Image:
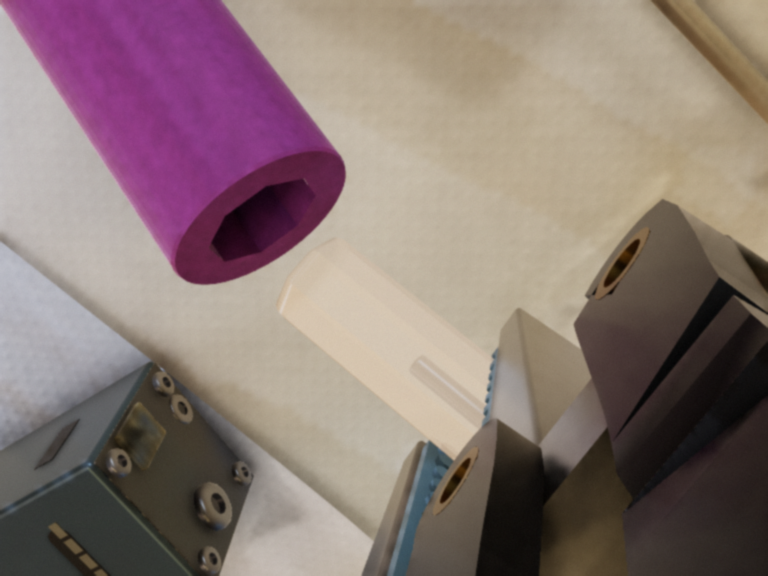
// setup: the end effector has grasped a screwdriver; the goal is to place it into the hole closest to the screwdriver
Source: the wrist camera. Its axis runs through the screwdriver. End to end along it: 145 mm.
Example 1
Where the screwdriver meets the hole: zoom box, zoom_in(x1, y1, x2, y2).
zoom_in(140, 180, 530, 570)
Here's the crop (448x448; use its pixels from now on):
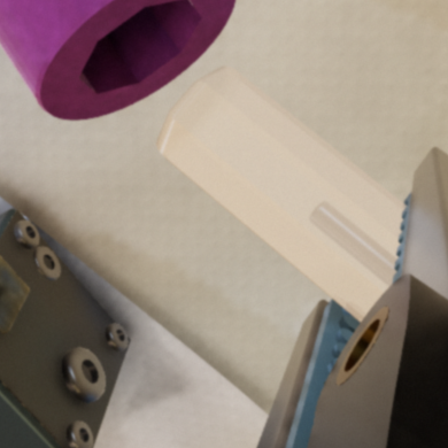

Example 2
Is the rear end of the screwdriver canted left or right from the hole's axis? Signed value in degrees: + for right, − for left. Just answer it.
14

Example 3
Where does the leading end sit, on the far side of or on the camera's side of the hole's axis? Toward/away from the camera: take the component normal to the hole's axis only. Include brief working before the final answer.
Leading end at (191, 107), hole at (141, 47)
Gap along the axis ≈ 6.6 mm
Pushed straight in, it lands at (165, 71)
Its miss has a component of 33.0 px away from the camera
Scale that way ≈ 3.18 px/mm
Offset = 33.0 / 3.18 = 10.4 mm
Answer: Far side

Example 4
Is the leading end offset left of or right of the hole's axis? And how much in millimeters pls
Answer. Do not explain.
0.7 mm right
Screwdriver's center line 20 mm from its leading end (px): (304, 200)
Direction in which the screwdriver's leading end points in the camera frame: [-0.75, -0.60, 0.25]
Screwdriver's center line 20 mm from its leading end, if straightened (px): (275, 225)
